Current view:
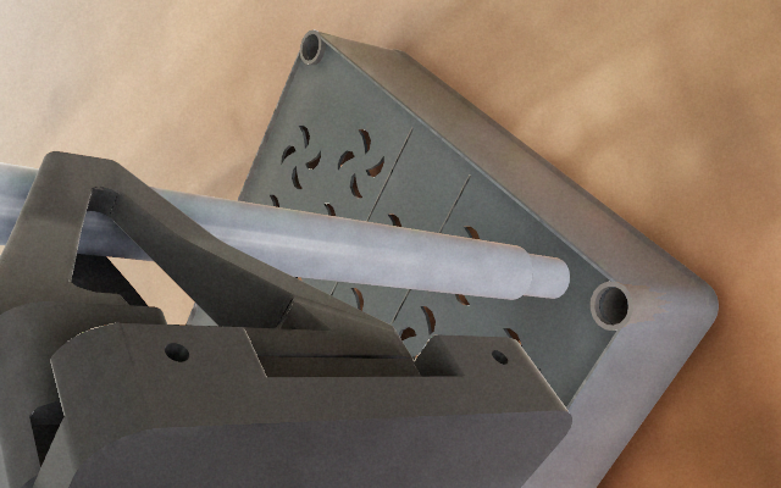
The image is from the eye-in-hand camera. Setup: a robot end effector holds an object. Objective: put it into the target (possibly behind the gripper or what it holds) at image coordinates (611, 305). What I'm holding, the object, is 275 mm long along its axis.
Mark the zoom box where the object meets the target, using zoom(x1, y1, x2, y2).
zoom(380, 120, 650, 390)
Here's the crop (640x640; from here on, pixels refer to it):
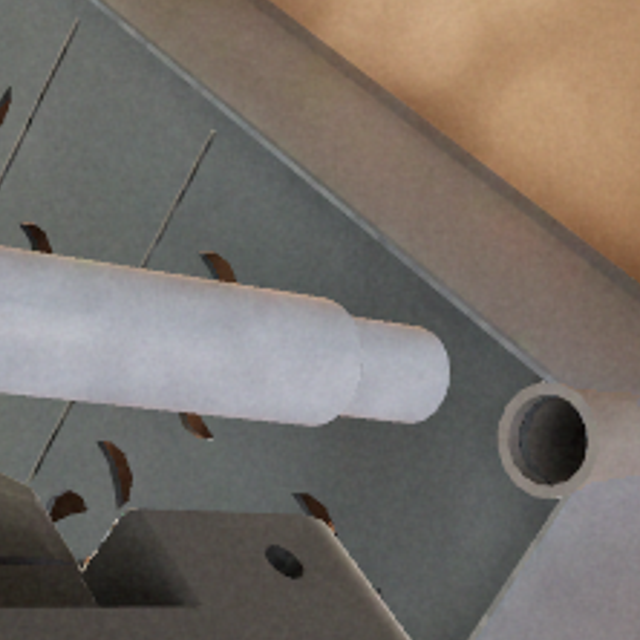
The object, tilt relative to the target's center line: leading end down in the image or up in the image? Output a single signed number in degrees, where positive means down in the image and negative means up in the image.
4
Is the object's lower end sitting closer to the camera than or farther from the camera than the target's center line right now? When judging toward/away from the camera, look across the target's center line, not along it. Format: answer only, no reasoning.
Closer
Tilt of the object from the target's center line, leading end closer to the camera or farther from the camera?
Closer
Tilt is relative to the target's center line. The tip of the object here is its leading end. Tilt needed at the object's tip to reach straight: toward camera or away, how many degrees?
Away, 6°
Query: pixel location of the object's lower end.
(411, 374)
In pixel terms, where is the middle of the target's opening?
(547, 440)
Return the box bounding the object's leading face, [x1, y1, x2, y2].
[375, 327, 449, 422]
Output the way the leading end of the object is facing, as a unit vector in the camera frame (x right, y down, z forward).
[0.79, 0.11, 0.61]
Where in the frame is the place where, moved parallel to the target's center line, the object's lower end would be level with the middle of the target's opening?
(566, 379)
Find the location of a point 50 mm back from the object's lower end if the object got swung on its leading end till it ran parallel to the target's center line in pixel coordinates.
(149, 367)
